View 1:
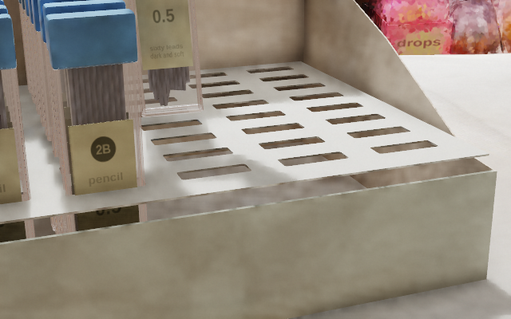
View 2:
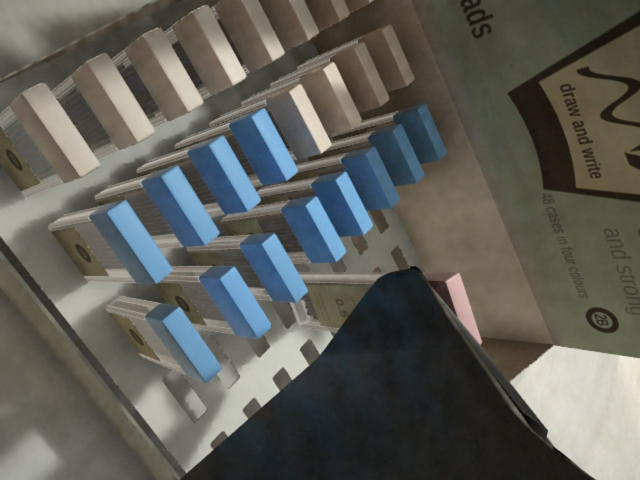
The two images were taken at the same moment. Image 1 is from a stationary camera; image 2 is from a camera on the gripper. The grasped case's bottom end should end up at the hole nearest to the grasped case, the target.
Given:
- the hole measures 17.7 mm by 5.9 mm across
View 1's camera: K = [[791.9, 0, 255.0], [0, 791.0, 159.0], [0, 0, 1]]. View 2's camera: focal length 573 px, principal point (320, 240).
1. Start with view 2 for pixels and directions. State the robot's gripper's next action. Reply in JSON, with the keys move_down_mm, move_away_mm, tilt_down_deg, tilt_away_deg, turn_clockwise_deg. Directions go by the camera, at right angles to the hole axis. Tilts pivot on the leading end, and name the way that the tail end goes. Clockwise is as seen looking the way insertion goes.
{"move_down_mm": 1.7, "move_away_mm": -4.2, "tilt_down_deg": 0, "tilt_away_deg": 6, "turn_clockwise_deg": -13}
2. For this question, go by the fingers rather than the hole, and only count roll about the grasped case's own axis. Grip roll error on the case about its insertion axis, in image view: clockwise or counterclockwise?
clockwise
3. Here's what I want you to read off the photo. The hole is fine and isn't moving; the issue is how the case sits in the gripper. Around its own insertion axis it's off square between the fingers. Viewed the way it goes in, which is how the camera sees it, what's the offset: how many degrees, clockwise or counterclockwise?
24 degrees clockwise
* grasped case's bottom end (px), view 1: (172, 112)
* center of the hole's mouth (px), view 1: (171, 125)
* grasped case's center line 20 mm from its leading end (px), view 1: (166, 46)
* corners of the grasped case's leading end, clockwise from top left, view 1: (141, 111), (202, 106), (203, 112), (141, 118)
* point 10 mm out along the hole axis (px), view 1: (169, 91)
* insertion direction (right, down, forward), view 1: [0.01, 0.94, 0.33]
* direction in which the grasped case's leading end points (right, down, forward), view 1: [0.04, 0.90, 0.42]
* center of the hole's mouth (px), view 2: (280, 303)
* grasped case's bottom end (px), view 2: (295, 299)
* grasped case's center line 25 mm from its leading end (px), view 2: (339, 303)
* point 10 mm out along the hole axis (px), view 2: (298, 305)
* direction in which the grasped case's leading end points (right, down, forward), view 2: [-0.56, 0.05, 0.83]
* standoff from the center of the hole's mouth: 2.6 mm
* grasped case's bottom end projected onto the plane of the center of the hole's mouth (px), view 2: (290, 299)
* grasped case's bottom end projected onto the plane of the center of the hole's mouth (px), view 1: (172, 120)
